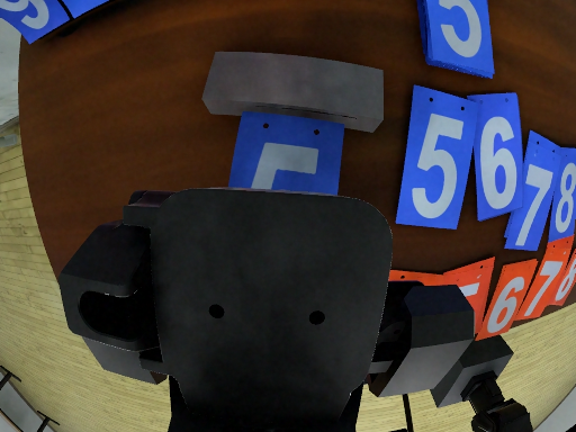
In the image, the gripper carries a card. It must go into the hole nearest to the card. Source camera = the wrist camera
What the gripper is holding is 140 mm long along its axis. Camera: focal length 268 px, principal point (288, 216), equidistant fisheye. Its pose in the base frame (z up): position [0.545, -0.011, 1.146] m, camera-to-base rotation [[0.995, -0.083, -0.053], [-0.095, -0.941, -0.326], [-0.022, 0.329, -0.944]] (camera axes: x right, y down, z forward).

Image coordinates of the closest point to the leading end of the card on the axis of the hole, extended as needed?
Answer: (304, 115)

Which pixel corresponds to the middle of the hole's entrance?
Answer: (304, 110)

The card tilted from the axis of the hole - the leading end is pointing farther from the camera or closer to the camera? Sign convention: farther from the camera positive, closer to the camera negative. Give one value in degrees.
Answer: 1

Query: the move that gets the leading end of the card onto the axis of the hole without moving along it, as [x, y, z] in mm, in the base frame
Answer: [8.2, -0.8, 2.4]

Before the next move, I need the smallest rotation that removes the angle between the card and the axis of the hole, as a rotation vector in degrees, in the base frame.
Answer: [1, 0, -1]

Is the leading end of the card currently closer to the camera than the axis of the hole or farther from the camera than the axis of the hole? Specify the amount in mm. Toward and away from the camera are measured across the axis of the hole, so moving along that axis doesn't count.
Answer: 2.5 mm farther

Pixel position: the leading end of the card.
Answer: (293, 115)

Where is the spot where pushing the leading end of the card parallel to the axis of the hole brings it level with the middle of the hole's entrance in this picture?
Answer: (293, 110)

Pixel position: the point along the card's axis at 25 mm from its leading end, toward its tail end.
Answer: (289, 145)

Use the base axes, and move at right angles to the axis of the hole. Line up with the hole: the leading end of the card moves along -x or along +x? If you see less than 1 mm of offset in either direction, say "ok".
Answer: +x

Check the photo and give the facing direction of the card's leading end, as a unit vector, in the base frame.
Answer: [0.19, 0.89, -0.42]
